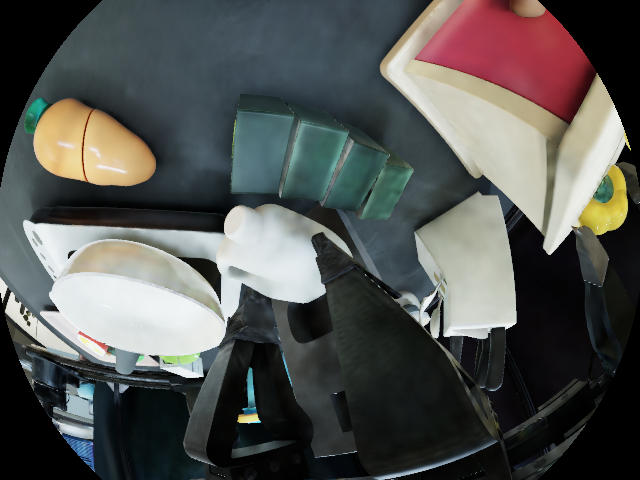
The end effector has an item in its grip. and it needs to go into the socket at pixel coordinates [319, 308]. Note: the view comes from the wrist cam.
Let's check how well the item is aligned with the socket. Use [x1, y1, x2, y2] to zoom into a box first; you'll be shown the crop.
[130, 180, 400, 450]
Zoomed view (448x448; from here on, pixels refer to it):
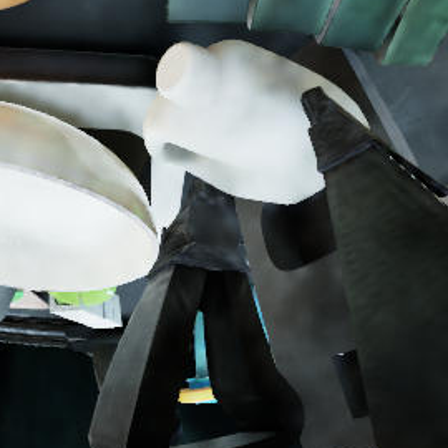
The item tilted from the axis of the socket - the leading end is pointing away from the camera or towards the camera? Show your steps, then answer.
Leading end at (315, 150)
50 mm back along its center line: (213, 110)
If it were straight, that would be at (205, 85)
The difference has a component of 16.2 px towards the camera
At about 2.18 px/mm, that's 16.2 / 2.18 = 7.4 mm
Its tail end leans asin(7.4 / 50) = 9° that way, so its leading end points away from the camera
Final answer: Away
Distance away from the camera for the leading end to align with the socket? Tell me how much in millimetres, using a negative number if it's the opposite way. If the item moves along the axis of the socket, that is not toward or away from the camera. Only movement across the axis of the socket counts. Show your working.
Leading end at (315, 150), socket at (313, 213)
Gap along the axis ≈ 3.4 mm
Pushed straight in, it lands at (320, 153)
Its miss has a component of 19.2 px away from the camera
Scale that way ≈ 2.34 px/mm
Offset = 19.2 / 2.34 = 8.2 mm
Final answer: -8.2
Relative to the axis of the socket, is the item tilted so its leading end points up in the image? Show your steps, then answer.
Leading end at (315, 150)
50 mm back along its center line: (213, 110)
If it were straight, that would be at (205, 85)
The difference has a component of 21.0 px down in the image
At about 4.08 px/mm, that's 21.0 / 4.08 = 5.1 mm
Its tail end leans asin(5.1 / 50) = 6° that way, so its leading end points up in the image
Final answer: Yes
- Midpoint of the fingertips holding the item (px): (254, 138)
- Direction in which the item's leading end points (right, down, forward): [0.48, 0.29, 0.83]
